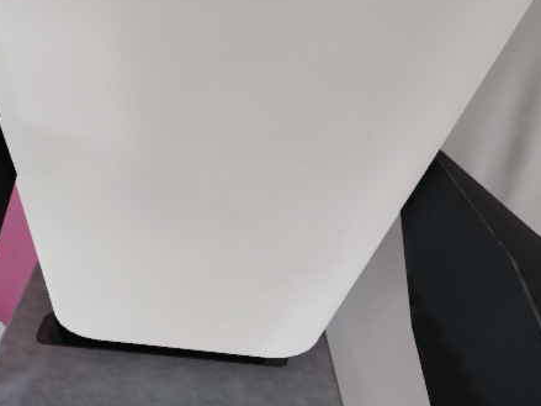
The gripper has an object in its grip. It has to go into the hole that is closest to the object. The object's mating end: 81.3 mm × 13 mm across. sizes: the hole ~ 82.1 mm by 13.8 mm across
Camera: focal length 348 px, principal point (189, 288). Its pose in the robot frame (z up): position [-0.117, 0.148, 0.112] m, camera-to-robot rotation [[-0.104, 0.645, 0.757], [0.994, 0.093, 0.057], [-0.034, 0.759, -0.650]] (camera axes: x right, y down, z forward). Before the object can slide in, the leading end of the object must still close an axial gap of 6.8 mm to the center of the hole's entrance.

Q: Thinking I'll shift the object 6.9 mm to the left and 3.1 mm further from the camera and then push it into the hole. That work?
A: Yes. It's already straight, so go ahead.

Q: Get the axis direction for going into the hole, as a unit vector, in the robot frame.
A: [1.00, 0.00, 0.00]

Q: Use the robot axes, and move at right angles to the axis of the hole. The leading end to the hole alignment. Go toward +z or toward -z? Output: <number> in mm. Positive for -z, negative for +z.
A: 3.5

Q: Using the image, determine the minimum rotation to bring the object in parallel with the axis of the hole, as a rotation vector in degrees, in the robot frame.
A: [0, -1, -1]

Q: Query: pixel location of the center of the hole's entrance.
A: (165, 337)

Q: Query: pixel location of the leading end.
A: (185, 337)

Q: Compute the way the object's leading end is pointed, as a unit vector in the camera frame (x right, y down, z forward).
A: [-0.09, 0.64, 0.77]

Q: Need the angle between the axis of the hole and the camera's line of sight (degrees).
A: 32°

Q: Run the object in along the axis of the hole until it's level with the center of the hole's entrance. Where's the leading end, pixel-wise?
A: (183, 347)

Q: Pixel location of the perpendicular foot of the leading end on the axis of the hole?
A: (166, 327)
